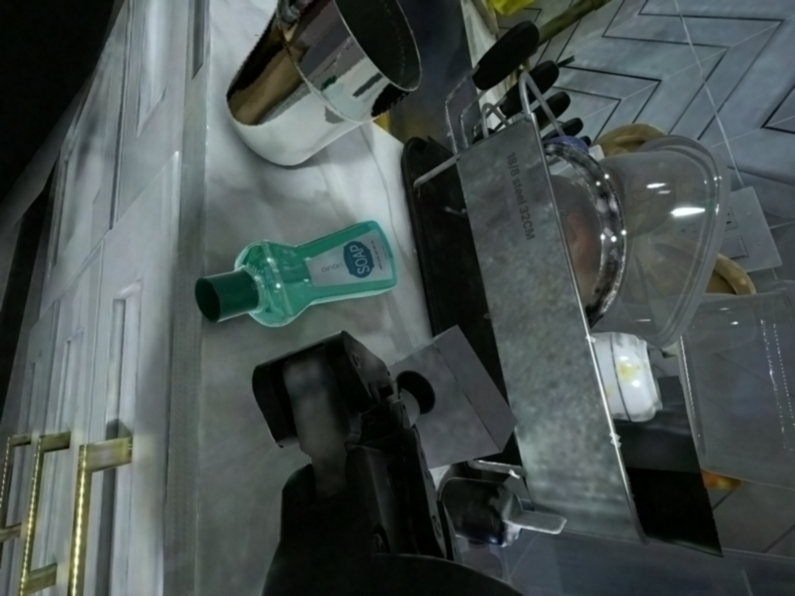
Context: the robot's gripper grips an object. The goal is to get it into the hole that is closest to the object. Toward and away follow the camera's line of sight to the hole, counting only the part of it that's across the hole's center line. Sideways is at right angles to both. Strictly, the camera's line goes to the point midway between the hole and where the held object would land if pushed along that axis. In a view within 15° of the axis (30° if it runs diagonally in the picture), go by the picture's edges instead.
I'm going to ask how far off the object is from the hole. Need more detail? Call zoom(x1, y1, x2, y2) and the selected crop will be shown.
zoom(350, 360, 450, 460)
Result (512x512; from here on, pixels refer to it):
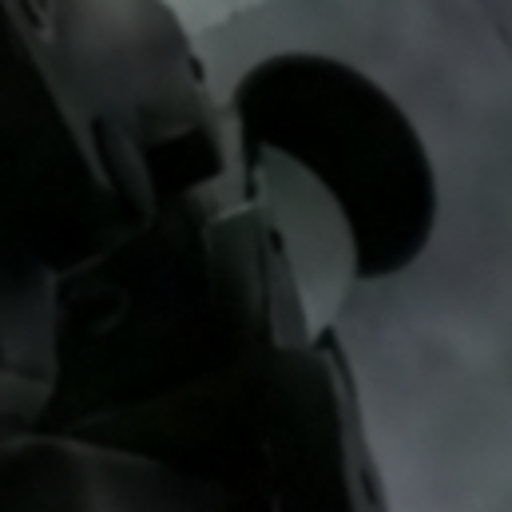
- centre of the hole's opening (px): (327, 166)
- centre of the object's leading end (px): (263, 230)
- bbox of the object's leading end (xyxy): [174, 138, 357, 320]
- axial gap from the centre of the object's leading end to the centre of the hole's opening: 3.3 mm
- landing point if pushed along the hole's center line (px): (279, 215)
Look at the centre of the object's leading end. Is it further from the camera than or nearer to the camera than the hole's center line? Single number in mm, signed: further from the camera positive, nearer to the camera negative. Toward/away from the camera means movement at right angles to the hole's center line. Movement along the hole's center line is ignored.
10.5
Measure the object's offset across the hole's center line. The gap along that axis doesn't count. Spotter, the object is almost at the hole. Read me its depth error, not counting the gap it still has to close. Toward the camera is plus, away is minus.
-10.5 mm
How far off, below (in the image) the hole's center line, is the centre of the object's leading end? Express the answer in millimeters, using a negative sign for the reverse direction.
0.4
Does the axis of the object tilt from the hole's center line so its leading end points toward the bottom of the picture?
no
